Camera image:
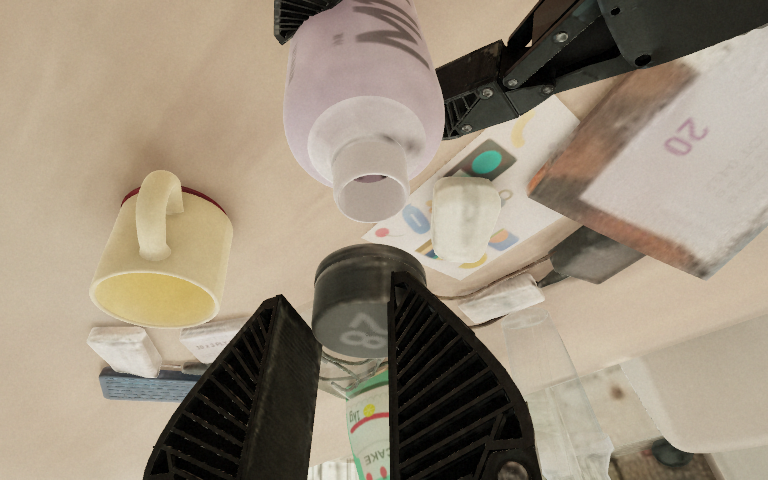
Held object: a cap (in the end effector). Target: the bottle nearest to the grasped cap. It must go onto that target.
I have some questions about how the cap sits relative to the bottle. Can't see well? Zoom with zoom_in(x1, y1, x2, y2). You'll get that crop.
zoom_in(250, 140, 500, 390)
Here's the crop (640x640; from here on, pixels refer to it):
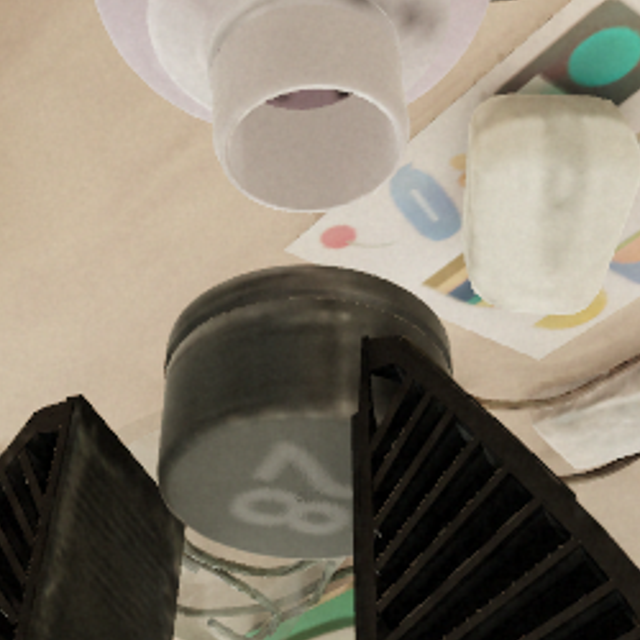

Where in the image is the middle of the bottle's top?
(313, 151)

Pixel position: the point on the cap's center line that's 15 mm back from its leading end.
(307, 476)

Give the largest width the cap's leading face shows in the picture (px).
283 px

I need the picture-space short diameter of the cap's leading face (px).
171 px

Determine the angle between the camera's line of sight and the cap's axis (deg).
53°

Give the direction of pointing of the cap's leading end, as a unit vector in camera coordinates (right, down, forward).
[-0.01, -0.74, 0.67]

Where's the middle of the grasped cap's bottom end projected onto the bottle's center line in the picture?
(333, 354)

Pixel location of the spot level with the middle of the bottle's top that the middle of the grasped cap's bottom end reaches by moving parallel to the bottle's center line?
(293, 151)

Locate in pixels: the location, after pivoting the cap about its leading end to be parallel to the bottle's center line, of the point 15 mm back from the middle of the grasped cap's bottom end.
(319, 480)

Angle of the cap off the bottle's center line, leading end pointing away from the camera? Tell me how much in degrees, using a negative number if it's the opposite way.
4

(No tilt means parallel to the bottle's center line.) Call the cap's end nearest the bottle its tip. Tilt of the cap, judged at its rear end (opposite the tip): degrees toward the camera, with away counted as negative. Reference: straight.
4°

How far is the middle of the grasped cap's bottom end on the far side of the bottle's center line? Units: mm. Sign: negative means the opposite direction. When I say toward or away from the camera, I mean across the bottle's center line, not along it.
-0.3

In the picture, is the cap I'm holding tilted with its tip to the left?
No

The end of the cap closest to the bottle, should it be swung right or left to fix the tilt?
It should be swung left.
